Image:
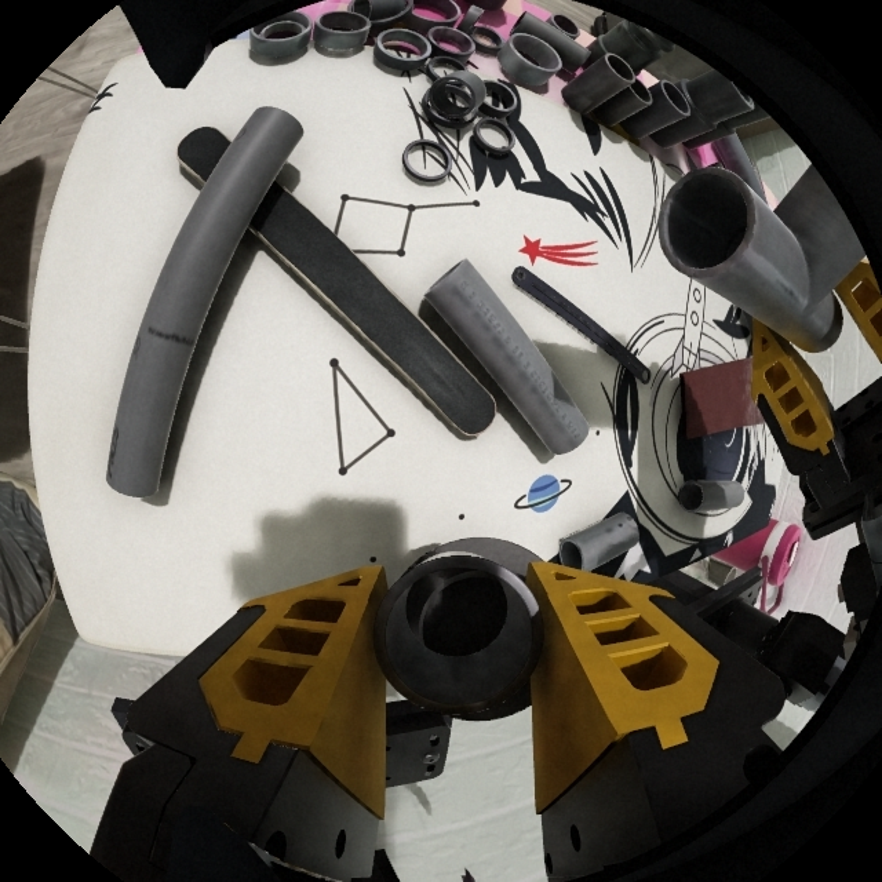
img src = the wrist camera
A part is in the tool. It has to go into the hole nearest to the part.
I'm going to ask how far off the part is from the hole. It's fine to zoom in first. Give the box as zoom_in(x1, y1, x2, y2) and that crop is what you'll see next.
zoom_in(320, 430, 650, 760)
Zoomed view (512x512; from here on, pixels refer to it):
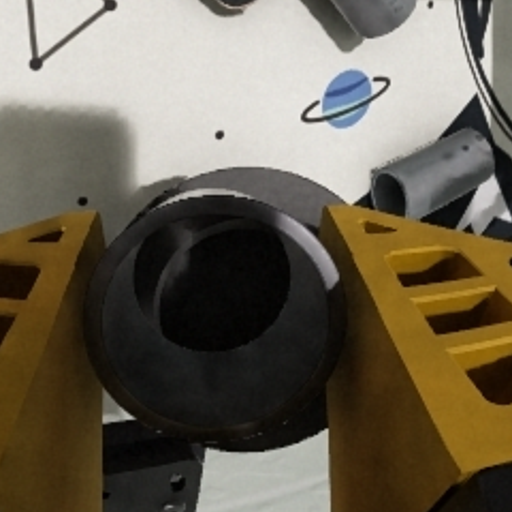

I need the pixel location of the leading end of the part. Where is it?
[211, 278]

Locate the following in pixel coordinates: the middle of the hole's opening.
[249, 309]

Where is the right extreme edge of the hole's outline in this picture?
[342, 303]

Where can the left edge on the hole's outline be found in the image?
[153, 310]

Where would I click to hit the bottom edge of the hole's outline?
[250, 401]

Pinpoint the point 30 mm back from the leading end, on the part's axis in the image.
[215, 316]

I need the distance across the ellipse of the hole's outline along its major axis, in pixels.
190 px

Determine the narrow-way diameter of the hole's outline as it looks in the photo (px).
181 px

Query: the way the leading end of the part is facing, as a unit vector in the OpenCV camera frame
[0.02, 0.27, 0.96]

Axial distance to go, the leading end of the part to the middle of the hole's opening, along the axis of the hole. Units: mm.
Can't tell exactly from nearly end-on: roughly 7 to 20 mm. A look from the side would help.

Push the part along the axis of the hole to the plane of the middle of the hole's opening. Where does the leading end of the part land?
[211, 281]

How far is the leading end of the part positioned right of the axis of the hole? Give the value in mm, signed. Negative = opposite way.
-7.5

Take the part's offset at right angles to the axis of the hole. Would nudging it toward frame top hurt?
Yes

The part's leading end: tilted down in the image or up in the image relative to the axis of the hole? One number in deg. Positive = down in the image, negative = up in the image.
-13
